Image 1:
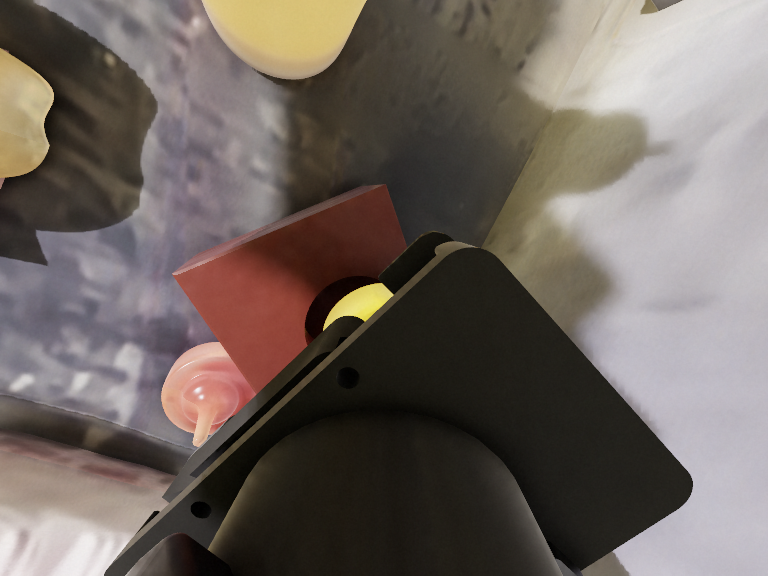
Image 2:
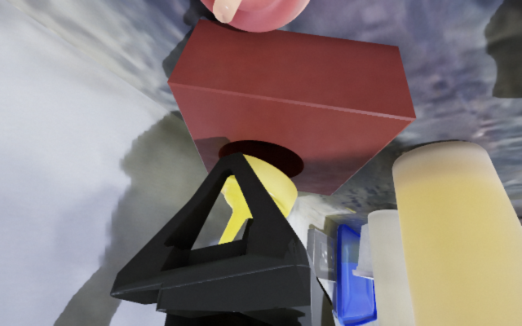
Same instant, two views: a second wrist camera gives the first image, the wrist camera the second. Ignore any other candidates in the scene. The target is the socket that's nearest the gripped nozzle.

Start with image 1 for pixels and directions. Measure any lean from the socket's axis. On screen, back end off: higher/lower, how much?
Lower, 18°
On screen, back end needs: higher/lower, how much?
Higher, 18°
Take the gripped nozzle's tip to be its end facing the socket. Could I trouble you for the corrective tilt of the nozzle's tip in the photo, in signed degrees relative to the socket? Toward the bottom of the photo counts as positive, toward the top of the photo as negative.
+18°
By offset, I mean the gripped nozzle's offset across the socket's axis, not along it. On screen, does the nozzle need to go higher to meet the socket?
No
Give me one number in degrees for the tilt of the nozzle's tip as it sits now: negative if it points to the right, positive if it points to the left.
+3°
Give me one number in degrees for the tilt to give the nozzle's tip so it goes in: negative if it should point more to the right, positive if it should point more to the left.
-3°
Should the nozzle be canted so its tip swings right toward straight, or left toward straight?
Right
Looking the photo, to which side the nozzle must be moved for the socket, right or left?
Left
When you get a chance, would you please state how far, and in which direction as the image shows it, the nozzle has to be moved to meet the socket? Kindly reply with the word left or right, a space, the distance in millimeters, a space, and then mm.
left 6.1 mm
